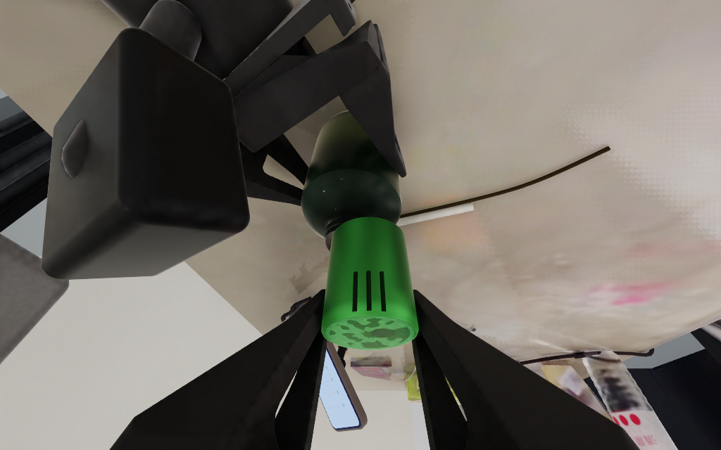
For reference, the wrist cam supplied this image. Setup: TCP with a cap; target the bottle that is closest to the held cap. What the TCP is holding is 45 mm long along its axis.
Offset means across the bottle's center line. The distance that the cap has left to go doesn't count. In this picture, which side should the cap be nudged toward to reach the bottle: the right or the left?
It should be nudged toward the left.
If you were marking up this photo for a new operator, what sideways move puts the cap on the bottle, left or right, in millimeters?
Left, 9.9 mm
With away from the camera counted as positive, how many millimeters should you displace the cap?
7.6 mm
